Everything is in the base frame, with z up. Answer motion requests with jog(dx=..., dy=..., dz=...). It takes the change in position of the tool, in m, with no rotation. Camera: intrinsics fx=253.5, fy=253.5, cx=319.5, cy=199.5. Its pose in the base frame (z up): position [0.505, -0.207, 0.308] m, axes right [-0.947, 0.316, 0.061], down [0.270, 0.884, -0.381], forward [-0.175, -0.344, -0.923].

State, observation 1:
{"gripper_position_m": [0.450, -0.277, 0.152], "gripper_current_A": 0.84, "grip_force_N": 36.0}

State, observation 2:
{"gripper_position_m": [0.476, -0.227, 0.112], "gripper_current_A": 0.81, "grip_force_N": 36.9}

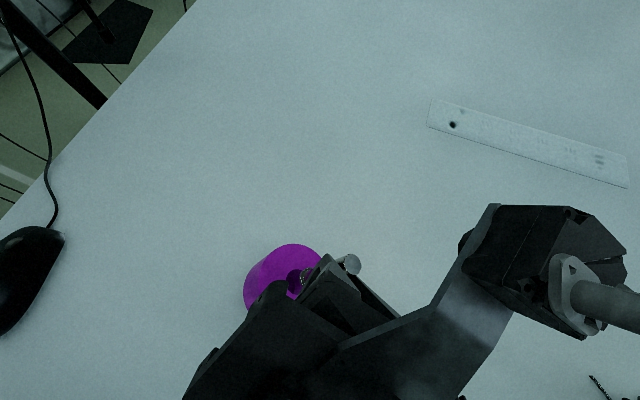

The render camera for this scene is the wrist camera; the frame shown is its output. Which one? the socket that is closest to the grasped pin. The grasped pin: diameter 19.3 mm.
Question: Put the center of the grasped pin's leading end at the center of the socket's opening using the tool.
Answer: jog(dx=0.010, dy=-0.003, dz=-0.017)
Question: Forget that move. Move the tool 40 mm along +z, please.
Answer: jog(dx=0.000, dy=0.000, dz=0.040)
